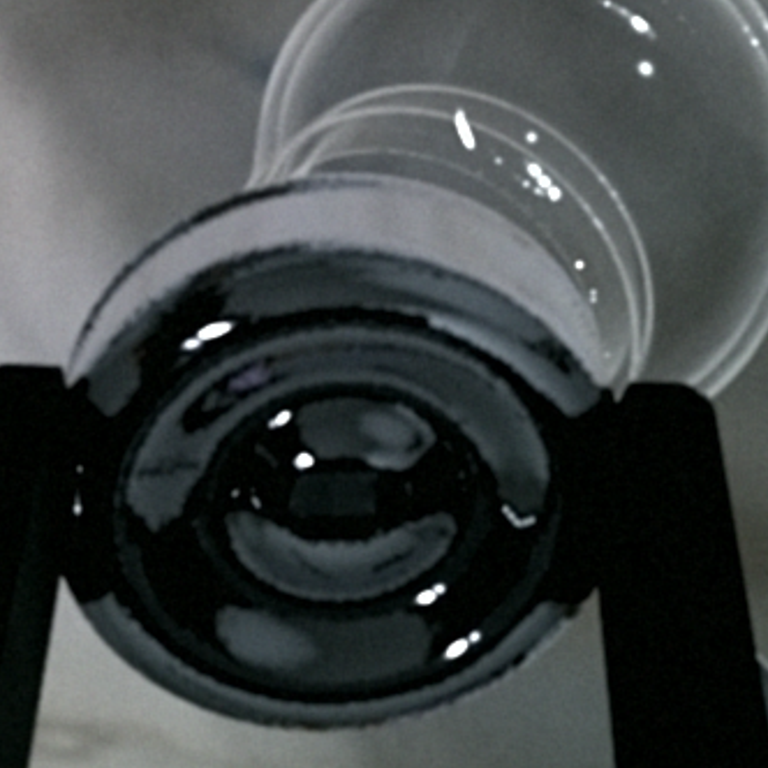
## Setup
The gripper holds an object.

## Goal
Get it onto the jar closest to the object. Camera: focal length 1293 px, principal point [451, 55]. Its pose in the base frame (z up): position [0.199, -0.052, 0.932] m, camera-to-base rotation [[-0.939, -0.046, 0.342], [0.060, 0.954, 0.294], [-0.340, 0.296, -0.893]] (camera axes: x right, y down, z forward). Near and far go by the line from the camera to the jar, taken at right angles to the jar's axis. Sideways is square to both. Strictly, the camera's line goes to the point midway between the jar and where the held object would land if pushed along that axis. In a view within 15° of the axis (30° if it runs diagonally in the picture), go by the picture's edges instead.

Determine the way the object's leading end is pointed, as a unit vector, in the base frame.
[0.43, -0.04, -0.90]

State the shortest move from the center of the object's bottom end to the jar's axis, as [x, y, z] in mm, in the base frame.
[-0.2, 0.0, 0.0]

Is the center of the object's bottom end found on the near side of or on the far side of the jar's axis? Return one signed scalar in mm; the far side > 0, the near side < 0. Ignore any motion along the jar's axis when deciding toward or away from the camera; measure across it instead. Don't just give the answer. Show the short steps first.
Leading end at [340, 418], jar at [403, 338]
Gap along the axis ≈ 15.9 mm
Pushed straight on, it lands at [401, 338]
Its miss has a component of 1.0 px to the far side
Scale that way ≈ 7.5 px/mm
Offset = 1.0 / 7.5 = 0.1 mm
Answer: 0.1

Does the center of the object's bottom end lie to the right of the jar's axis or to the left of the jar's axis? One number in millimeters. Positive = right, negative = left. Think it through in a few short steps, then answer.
Leading end at [340, 418], jar at [403, 338]
Gap along the axis ≈ 15.9 mm
Pushed straight on, it lands at [401, 338]
Its miss has a component of 1.8 px left
Scale that way ≈ 9.29 px/mm
Offset = 1.8 / 9.29 = 0.2 mm
Answer: -0.2
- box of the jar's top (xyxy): [210, 134, 619, 528]
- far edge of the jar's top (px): [302, 471]
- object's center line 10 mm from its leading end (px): [342, 484]
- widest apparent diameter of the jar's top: 441 px
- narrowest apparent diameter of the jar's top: 358 px
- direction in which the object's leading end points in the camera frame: [-0.10, -0.33, 0.94]
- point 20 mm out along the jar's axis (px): [325, 443]
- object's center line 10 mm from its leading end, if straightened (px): [294, 479]
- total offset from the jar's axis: 0.2 mm
